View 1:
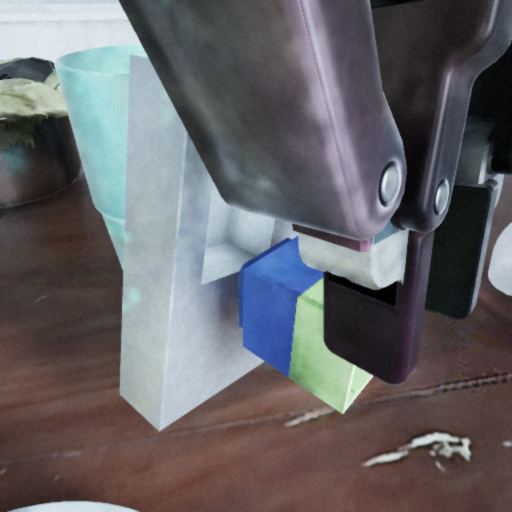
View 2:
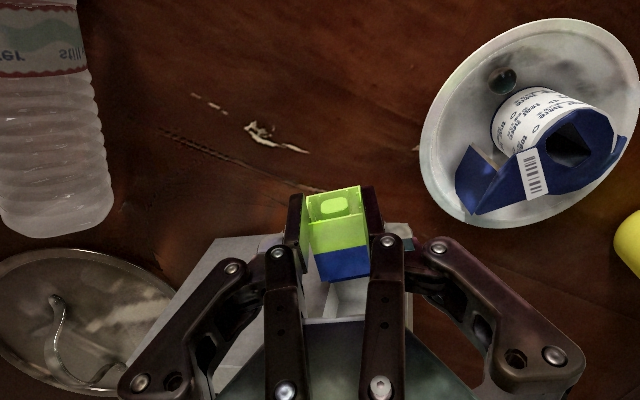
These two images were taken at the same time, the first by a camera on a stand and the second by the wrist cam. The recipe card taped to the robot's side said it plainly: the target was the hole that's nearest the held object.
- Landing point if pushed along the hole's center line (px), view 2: [351, 276]
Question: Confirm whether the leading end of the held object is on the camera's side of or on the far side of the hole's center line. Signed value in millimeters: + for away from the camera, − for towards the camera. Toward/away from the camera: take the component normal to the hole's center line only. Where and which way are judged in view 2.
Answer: 19.2
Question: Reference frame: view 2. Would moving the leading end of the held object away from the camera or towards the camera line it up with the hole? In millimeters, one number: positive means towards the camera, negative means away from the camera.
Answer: 19.2
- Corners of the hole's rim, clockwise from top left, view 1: [213, 177], [283, 170], [267, 260], [200, 285]
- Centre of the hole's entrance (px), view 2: [355, 298]
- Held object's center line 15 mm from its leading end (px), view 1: [300, 301]
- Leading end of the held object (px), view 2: [348, 265]
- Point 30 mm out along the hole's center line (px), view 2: [344, 257]
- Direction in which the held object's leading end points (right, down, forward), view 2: [0.23, 0.86, 0.46]
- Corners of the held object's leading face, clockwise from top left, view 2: [326, 255], [368, 247], [373, 276], [327, 284]
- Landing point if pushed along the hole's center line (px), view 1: [245, 272]
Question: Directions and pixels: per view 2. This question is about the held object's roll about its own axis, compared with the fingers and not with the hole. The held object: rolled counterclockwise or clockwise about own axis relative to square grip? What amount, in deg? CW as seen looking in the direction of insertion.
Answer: 2 degrees counterclockwise
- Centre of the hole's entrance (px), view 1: [244, 225]
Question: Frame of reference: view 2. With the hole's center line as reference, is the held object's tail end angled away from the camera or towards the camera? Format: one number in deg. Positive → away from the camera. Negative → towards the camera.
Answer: 1
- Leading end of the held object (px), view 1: [264, 282]
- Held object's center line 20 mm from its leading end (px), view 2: [342, 238]
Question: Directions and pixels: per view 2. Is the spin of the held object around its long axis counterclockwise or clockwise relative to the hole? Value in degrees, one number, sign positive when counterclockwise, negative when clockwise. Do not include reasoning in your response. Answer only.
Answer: 12
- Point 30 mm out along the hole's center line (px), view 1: [322, 258]
